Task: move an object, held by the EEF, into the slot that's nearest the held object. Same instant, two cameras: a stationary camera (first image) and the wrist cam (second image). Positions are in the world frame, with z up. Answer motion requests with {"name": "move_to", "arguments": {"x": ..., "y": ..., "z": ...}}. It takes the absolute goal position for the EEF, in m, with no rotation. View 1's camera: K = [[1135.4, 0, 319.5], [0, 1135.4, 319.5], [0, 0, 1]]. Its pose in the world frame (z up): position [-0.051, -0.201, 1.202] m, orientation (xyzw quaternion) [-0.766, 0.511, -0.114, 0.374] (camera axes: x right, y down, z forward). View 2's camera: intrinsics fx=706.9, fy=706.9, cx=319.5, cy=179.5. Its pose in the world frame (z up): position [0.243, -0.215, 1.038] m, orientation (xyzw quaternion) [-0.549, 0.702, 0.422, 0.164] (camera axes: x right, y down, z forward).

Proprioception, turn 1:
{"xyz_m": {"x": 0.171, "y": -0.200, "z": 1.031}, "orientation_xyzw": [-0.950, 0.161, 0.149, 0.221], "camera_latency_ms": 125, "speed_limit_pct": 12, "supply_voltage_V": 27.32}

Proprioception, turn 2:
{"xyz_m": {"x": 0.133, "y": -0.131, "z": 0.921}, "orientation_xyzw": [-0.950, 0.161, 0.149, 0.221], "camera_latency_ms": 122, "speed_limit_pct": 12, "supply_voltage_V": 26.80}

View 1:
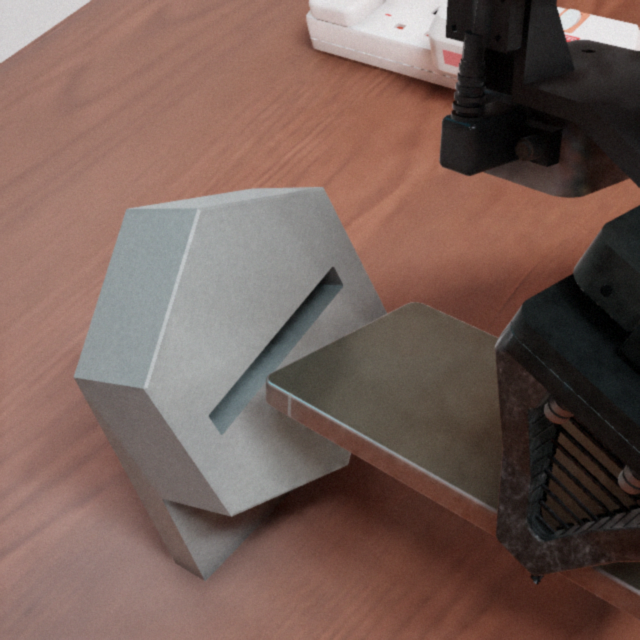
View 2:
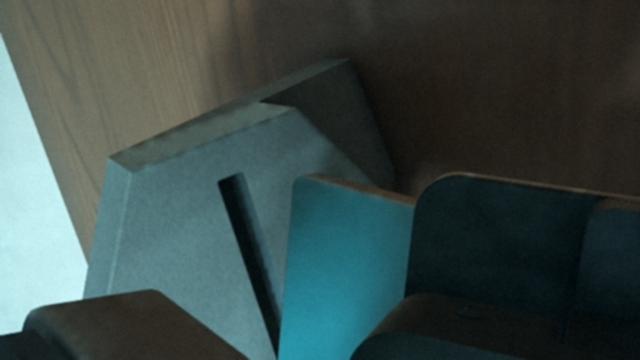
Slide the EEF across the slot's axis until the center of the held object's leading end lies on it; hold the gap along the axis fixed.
{"name": "move_to", "arguments": {"x": 0.129, "y": -0.131, "z": 0.922}}
